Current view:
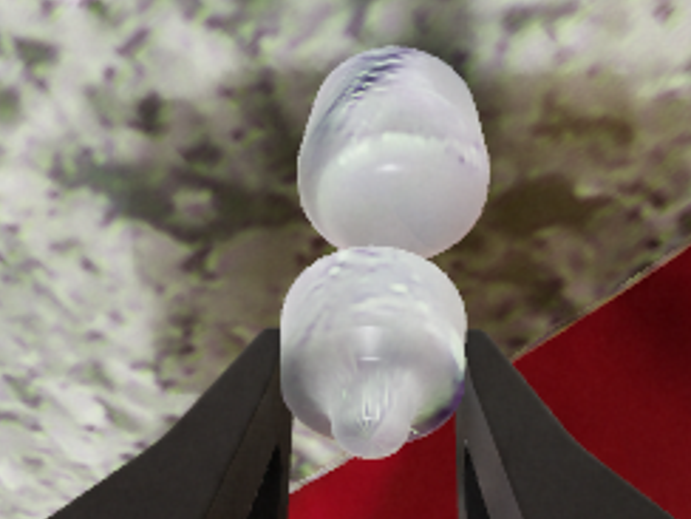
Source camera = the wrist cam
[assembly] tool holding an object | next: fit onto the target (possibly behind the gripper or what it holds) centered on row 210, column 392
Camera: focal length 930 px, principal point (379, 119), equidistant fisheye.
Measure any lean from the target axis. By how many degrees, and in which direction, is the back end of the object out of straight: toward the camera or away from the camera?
2°, away from the camera
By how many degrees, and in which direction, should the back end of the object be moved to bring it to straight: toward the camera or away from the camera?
2°, toward the camera
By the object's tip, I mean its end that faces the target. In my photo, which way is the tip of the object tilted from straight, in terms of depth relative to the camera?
Toward the camera
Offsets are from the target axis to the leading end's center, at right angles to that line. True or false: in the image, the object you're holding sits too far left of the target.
True
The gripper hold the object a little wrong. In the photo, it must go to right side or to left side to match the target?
Right side
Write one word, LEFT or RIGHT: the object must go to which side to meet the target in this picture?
RIGHT
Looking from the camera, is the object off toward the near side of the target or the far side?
Far side
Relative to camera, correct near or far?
Near
